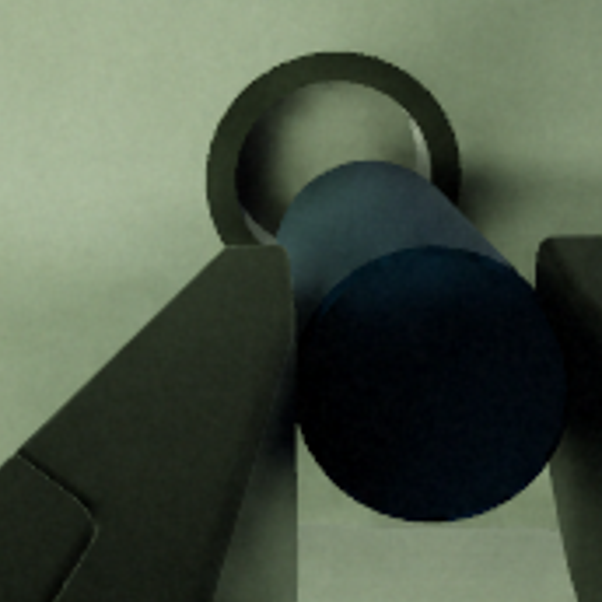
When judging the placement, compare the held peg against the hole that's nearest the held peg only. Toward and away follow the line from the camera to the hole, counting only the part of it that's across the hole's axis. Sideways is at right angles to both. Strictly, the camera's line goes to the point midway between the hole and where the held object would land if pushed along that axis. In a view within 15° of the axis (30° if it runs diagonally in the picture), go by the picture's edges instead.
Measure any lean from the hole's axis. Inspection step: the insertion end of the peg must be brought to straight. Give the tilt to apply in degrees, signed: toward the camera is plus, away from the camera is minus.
8°

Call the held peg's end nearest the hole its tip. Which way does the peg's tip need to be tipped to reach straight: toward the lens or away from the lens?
Toward the lens, by 8°.

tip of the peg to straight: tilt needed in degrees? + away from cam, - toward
-8°

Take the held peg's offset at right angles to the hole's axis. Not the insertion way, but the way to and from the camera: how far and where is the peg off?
6.6 mm too far from the camera

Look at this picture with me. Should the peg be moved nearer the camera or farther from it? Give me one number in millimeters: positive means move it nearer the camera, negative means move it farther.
+6.6 mm

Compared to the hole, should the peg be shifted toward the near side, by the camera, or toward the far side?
Toward the near side, 6.6 mm.
